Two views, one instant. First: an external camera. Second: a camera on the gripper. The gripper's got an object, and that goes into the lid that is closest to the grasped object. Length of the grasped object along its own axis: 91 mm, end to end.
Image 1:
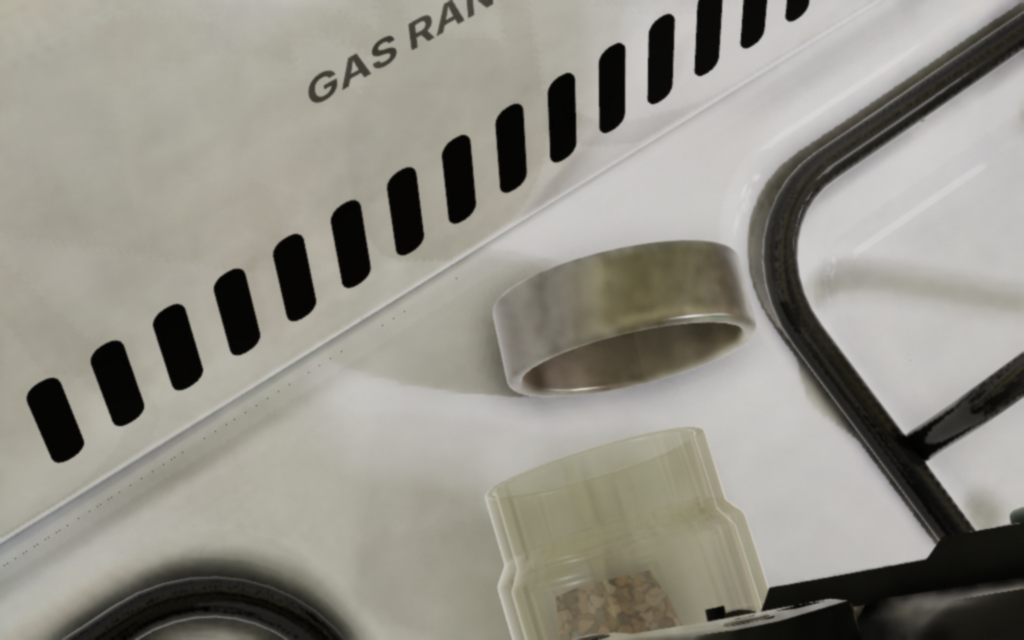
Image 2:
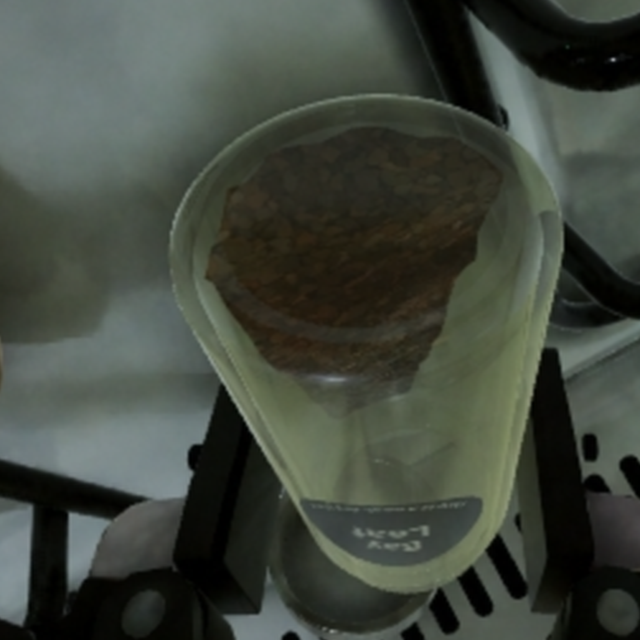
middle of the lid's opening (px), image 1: (632, 360)
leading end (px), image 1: (594, 463)
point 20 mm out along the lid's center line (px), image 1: (659, 473)
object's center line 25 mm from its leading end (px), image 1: (639, 608)
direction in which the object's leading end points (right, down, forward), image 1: [-0.28, -0.93, 0.21]
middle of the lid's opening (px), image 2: (358, 534)
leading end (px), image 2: (409, 501)
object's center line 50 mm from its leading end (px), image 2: (391, 393)
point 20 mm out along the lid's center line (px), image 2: (355, 505)
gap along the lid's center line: 17 mm
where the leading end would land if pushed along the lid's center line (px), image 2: (406, 527)
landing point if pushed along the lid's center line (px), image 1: (572, 365)
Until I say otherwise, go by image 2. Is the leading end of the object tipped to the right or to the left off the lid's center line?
right
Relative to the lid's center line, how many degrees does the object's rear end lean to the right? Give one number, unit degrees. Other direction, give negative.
-5.0
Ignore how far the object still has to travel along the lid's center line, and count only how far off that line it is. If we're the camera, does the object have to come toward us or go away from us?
toward us
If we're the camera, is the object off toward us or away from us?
away from us
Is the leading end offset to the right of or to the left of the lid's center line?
right
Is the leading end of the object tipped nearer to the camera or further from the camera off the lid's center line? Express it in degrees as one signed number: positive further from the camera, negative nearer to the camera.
0.7
